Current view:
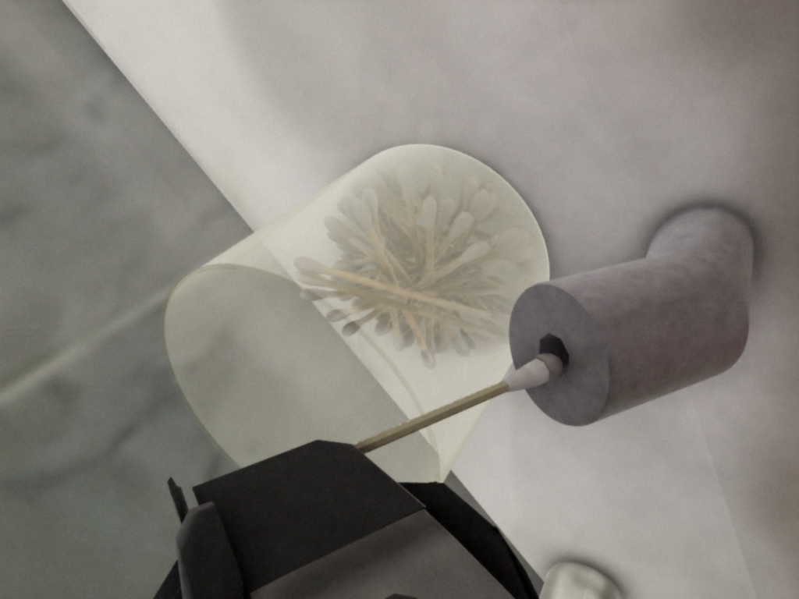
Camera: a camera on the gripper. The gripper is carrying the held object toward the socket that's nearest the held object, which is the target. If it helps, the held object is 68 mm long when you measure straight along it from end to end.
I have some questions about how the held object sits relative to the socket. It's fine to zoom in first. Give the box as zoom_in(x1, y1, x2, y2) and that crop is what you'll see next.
zoom_in(410, 240, 620, 450)
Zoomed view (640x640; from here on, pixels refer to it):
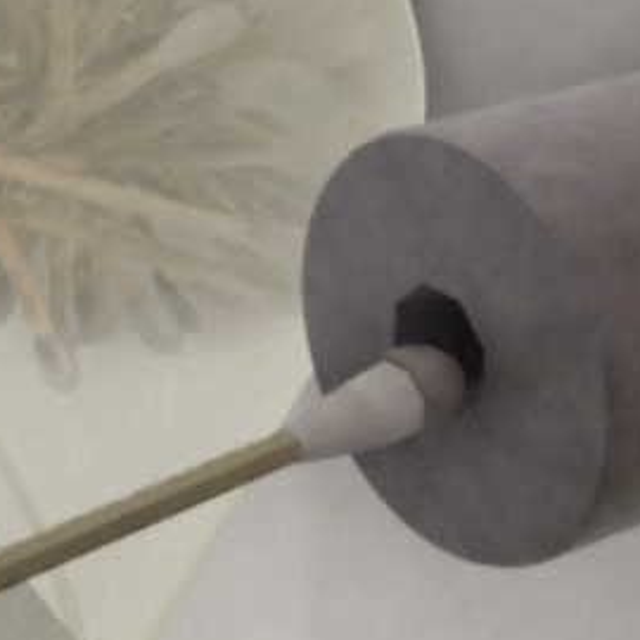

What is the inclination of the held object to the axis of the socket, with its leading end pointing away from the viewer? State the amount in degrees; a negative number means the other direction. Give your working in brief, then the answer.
If it were straight, the held object would be seen about 52° from end-on
It's seen about 51° from end-on
Its tail end leans 52 - 51 = 1° toward the viewer, so its leading end points away from the viewer
=> 1

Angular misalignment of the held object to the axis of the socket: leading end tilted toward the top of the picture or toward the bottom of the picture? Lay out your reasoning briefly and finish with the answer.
Leading end at (452, 374)
30 mm back along its center line: (46, 550)
If it were straight, that would be at (25, 509)
The difference has a component of 44.6 px toward the bottom of the picture
At about 18.99 px/mm, that's 44.6 / 18.99 = 2.3 mm
Its tail end leans asin(2.3 / 30) = 4° that way, so its leading end points toward the top of the picture
=> Up

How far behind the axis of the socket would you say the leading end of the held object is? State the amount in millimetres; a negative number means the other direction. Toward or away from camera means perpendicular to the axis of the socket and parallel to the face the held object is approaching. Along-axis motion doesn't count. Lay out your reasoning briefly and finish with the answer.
Leading end at (452, 374), socket at (437, 350)
Gap along the axis ≈ 0.9 mm
Pushed straight in, it lands at (463, 371)
Its miss has a component of 17.5 px toward the viewer
Scale that way ≈ 10.19 px/mm
Offset = 17.5 / 10.19 = 1.7 mm
=> -1.7

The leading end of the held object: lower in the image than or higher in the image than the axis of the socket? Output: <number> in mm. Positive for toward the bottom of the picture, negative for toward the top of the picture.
1.7

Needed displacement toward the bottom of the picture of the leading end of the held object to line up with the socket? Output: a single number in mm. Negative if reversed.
-1.7
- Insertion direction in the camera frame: [0.89, -0.20, 0.42]
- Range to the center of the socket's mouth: 11.4 cm
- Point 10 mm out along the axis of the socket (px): (308, 390)
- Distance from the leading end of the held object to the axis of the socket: 2.4 mm
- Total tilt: 5°
